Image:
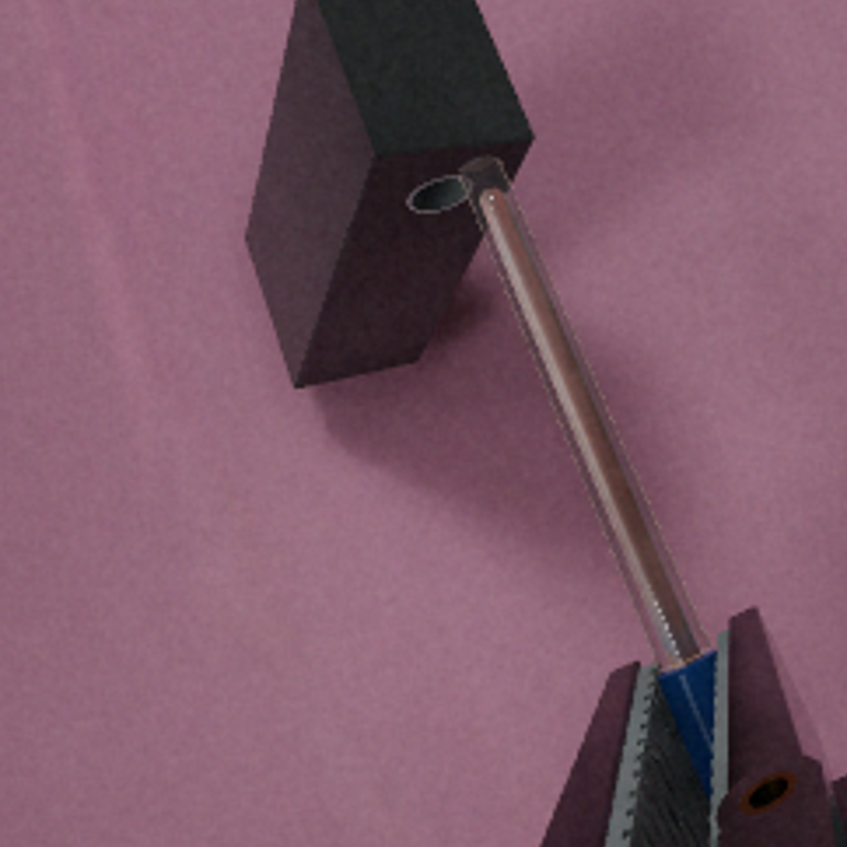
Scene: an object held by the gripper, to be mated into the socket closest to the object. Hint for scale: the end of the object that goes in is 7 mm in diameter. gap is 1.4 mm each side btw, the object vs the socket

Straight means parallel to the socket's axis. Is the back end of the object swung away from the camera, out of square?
Yes
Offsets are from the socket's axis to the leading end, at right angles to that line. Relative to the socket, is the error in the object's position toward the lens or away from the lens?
Toward the lens
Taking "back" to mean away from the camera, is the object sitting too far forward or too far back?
too far forward
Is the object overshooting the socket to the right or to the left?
right
